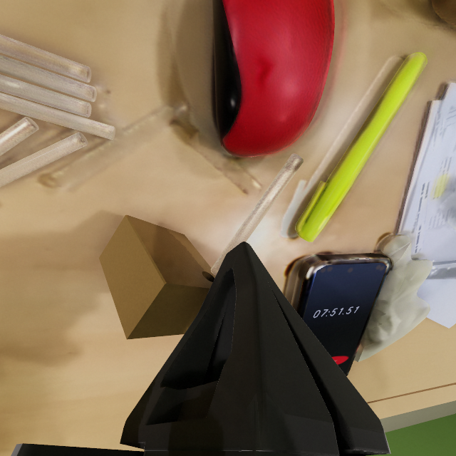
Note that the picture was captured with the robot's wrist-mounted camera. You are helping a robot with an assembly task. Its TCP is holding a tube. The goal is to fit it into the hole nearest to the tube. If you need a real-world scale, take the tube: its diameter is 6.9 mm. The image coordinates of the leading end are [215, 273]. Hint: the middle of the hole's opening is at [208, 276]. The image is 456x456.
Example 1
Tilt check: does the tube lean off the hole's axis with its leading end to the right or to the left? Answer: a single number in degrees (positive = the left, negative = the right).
-1
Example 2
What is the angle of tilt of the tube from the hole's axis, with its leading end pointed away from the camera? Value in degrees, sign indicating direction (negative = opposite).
-1
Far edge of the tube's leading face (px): [216, 271]
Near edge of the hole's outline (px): [206, 279]
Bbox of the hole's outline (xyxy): [202, 271, 215, 282]
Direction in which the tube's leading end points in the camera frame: [-0.57, 0.81, 0.14]
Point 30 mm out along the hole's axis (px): [242, 230]
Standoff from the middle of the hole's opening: 2.8 mm
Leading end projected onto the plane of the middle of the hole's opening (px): [212, 277]
